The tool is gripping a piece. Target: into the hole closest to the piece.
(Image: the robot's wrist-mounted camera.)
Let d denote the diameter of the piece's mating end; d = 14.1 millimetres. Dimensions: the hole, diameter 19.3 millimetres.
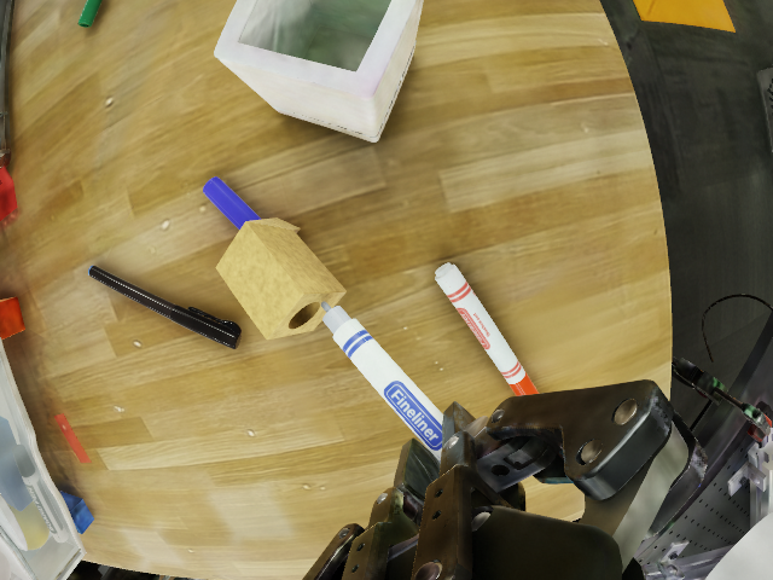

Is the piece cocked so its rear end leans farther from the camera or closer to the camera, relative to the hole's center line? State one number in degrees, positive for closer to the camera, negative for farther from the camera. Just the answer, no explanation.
5
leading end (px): (322, 302)
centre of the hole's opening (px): (304, 315)
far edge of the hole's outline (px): (309, 320)
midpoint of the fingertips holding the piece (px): (447, 439)
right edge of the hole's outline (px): (319, 302)
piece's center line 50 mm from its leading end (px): (390, 381)
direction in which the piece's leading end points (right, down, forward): [-0.65, -0.68, 0.33]
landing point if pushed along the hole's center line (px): (321, 300)
